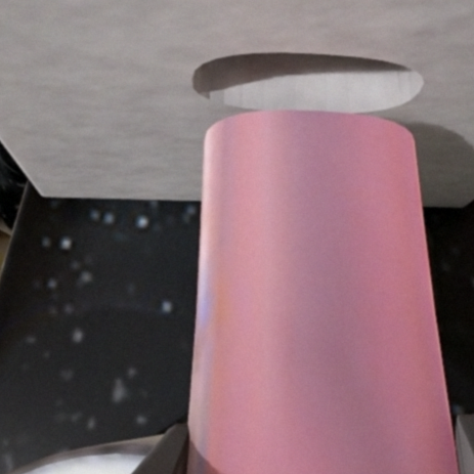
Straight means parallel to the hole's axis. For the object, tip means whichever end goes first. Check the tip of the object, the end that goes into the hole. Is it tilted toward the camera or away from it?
Away from it

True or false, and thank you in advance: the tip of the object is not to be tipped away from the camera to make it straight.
True

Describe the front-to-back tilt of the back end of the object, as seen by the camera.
Leaning toward the camera
